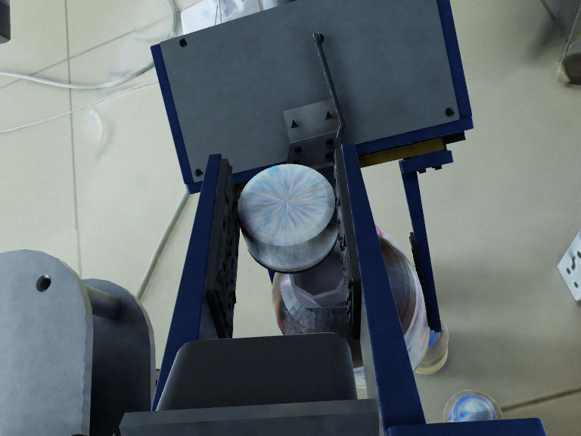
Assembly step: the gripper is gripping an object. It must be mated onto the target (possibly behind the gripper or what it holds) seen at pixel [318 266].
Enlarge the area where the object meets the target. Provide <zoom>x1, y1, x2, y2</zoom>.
<zoom>190, 140, 380, 330</zoom>
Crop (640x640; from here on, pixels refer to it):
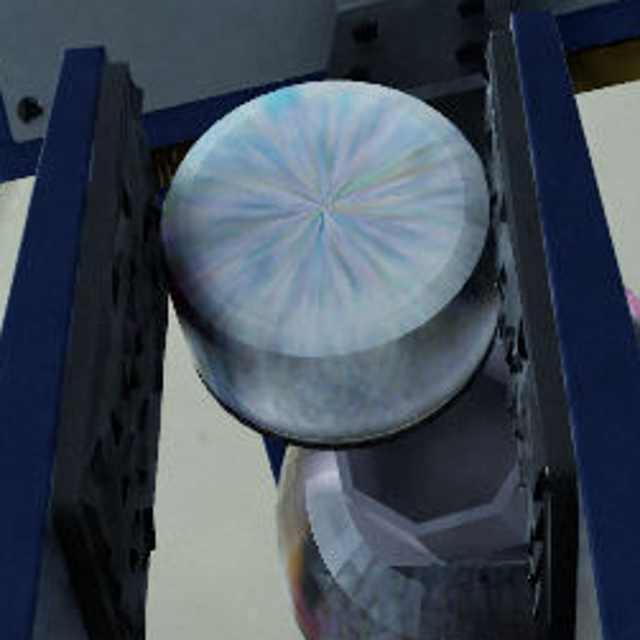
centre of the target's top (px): (432, 425)
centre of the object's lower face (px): (341, 307)
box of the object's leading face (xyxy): [185, 176, 500, 450]
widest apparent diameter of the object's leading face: 317 px
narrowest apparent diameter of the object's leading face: 271 px
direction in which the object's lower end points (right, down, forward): [0.10, 0.52, 0.85]
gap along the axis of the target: 34 mm
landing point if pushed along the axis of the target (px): (422, 406)
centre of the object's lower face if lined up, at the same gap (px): (352, 328)
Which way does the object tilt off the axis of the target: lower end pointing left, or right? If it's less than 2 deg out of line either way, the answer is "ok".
left
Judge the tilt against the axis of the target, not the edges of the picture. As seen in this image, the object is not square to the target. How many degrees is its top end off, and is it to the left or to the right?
11 degrees, to the right
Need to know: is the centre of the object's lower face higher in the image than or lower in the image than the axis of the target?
higher
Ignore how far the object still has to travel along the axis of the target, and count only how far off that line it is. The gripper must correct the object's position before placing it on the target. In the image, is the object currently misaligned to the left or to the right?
To the left
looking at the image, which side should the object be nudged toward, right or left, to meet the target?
right
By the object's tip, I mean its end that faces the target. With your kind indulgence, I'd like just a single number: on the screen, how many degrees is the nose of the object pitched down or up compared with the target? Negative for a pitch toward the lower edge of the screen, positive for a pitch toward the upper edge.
-9°
